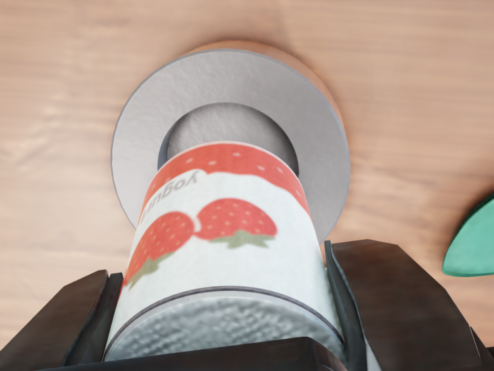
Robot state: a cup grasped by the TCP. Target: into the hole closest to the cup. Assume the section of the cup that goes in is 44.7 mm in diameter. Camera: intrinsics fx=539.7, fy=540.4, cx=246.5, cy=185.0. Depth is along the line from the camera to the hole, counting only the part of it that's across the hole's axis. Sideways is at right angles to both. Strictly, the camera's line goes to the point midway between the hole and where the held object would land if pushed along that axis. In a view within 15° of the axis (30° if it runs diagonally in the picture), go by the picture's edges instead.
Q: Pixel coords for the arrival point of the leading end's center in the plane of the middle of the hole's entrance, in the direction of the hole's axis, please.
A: x=241, y=175
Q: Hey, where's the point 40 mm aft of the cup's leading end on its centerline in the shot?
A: x=226, y=313
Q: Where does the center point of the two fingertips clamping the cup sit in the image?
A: x=227, y=300
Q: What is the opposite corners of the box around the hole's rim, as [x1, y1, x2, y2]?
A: [157, 102, 298, 238]
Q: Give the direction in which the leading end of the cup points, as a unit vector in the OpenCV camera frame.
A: [-0.04, -0.48, 0.88]
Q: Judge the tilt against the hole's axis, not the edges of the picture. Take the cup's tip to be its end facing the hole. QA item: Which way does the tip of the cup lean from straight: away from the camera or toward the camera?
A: The tip leans 5° toward the camera.
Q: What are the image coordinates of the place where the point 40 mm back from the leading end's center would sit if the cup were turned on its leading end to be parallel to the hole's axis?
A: x=195, y=288
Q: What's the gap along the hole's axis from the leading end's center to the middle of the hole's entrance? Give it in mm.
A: 33 mm
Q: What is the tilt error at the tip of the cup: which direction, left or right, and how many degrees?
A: Left, 12°
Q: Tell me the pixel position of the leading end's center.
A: x=225, y=213
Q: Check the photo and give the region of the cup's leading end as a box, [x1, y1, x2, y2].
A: [143, 139, 306, 277]
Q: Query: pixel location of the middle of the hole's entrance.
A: x=227, y=173
